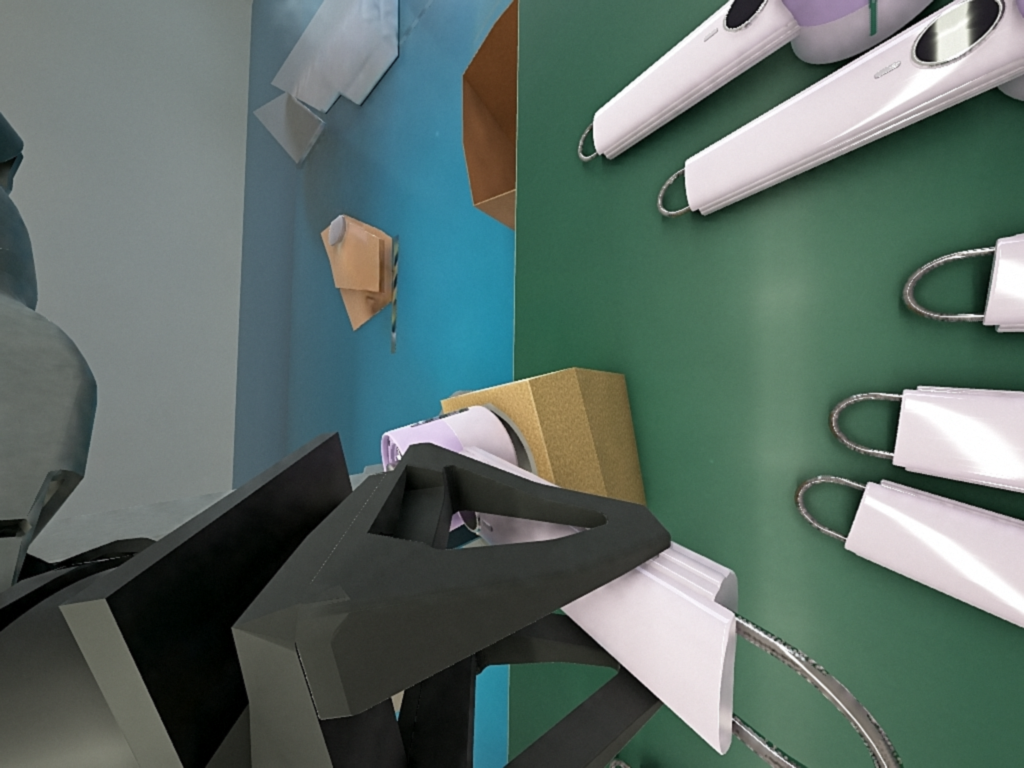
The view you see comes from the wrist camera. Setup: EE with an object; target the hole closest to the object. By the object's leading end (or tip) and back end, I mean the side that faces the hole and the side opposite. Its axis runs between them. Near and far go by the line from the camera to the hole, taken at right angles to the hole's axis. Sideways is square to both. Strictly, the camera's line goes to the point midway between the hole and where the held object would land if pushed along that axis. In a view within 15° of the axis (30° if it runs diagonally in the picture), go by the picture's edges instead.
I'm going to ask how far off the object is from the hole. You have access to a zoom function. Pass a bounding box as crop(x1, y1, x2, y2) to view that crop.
crop(370, 330, 580, 540)
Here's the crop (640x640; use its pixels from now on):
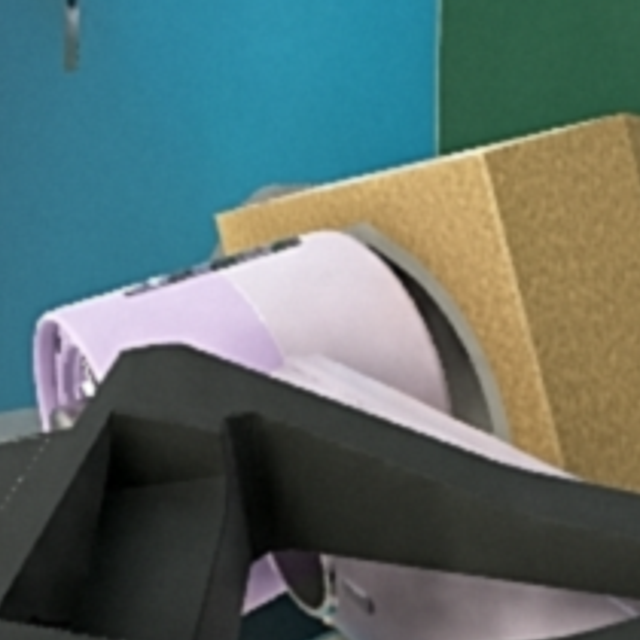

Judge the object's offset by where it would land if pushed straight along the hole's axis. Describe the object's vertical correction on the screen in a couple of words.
Move it down

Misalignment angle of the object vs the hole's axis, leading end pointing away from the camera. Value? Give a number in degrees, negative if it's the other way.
-2.1

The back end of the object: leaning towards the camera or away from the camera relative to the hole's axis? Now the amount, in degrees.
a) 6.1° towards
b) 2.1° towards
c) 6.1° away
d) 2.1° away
d

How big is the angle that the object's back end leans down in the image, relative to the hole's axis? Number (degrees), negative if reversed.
-0.7

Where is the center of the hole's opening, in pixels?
x=388, y=400

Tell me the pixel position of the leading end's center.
x=363, y=370

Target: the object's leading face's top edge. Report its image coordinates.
x=310, y=237

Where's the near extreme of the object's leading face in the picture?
x=434, y=335

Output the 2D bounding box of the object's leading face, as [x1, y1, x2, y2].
[289, 229, 456, 512]

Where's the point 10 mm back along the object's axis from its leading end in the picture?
x=324, y=386

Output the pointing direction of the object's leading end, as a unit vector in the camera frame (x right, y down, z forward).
[0.78, -0.22, 0.58]

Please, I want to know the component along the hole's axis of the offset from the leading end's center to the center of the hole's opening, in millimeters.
4 mm

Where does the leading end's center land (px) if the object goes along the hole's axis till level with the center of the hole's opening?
x=380, y=363

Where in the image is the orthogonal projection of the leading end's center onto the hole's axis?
x=372, y=407

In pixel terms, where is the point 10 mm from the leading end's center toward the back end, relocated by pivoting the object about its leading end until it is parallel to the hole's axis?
x=325, y=386
